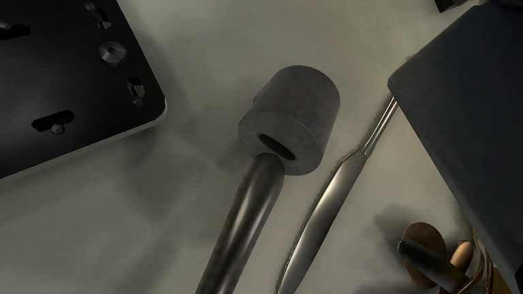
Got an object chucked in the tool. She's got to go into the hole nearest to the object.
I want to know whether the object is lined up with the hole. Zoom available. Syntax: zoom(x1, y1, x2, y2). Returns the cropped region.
zoom(90, 74, 310, 294)
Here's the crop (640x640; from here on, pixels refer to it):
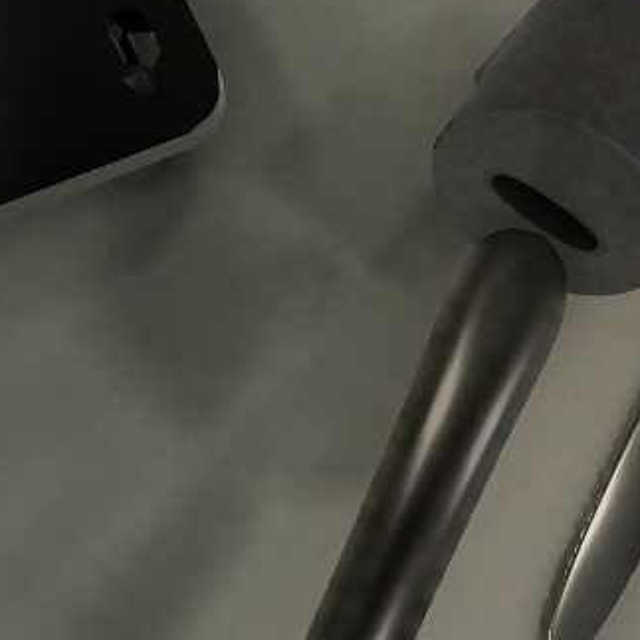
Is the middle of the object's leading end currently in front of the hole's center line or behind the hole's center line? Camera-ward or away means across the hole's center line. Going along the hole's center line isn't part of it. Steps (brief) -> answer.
Leading end at (535, 239), hole at (544, 213)
Gap along the axis ≈ 3.1 mm
Pushed straight in, it lands at (543, 224)
Its miss has a component of 10.6 px away from the viewer
Scale that way ≈ 3.98 px/mm
Offset = 10.6 / 3.98 = 2.7 mm
Answer: behind
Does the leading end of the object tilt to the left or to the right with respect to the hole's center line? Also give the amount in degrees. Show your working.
Leading end at (535, 239)
30 mm back along its center line: (458, 420)
If it were straight, that would be at (445, 413)
The difference has a component of 15.1 px to the right
At about 8.05 px/mm, that's 15.1 / 8.05 = 1.9 mm
Its back end leans asin(1.9 / 30) = 4° that way, so its leading end points to the left
Answer: left, 4°
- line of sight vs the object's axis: 55°
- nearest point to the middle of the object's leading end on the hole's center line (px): (537, 228)
